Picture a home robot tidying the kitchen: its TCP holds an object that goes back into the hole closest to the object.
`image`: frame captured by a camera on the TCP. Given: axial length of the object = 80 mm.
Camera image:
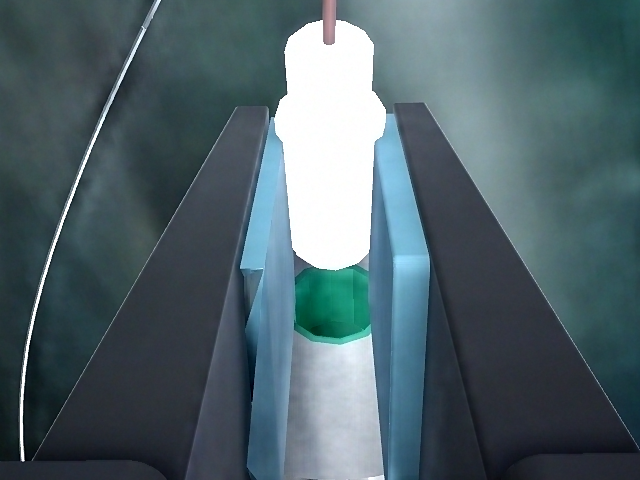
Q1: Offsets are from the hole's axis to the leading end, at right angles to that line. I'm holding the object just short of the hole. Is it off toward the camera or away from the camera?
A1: It's off away from the camera.
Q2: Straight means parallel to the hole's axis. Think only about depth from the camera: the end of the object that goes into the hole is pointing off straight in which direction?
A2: Away from the camera
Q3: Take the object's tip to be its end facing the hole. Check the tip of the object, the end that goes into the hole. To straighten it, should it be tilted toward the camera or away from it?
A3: Toward the camera
